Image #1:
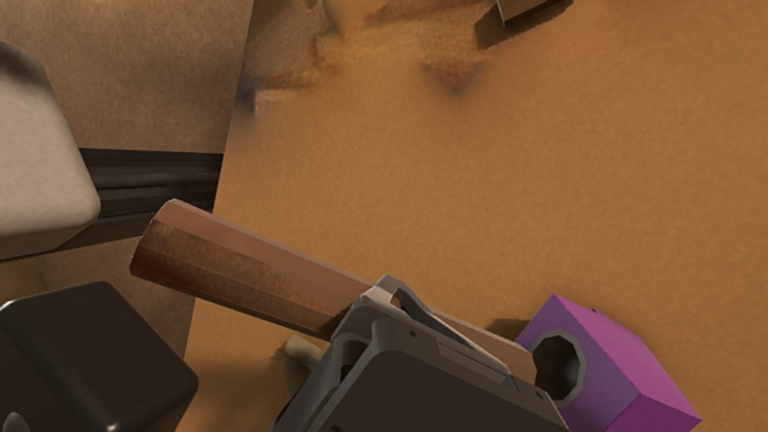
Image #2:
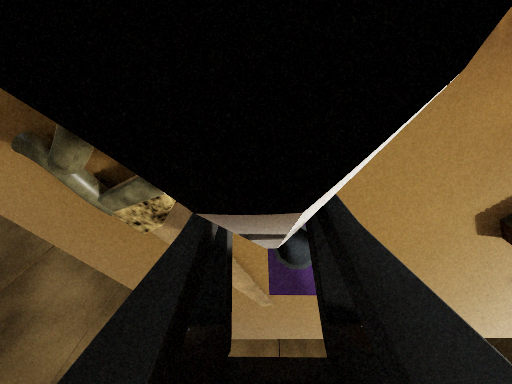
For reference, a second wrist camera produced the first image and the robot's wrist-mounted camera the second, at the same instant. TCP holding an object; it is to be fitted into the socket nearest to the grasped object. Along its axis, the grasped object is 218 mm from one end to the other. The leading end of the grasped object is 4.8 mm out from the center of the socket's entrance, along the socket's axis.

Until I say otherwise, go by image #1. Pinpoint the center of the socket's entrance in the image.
[552, 366]
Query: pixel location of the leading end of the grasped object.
[513, 372]
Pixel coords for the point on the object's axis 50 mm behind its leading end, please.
[454, 350]
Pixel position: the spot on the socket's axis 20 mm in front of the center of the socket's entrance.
[525, 355]
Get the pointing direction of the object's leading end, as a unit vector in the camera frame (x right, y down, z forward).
[0.84, 0.43, 0.34]
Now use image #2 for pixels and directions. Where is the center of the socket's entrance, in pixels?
[295, 244]
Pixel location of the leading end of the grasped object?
[270, 230]
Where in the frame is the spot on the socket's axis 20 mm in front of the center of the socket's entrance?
[296, 241]
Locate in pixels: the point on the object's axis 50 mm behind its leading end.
[269, 222]
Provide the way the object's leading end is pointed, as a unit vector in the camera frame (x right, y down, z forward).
[0.10, 0.34, 0.93]
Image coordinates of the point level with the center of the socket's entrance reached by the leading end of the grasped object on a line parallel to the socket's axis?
[271, 232]
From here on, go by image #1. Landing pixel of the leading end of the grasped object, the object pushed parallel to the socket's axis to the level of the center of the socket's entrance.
[519, 375]
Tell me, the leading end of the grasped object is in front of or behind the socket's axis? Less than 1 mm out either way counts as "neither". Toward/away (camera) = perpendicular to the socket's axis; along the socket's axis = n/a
Behind
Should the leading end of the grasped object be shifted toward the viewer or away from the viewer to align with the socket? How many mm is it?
Toward, 24 mm
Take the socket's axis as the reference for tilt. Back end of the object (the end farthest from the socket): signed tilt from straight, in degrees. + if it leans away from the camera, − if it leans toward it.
-8°
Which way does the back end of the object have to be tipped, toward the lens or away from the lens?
Away from the lens
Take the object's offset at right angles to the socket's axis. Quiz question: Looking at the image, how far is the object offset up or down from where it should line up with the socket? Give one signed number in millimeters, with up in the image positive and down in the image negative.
-12 mm
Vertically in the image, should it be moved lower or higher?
Higher
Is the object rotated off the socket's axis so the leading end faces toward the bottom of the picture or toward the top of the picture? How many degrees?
0°
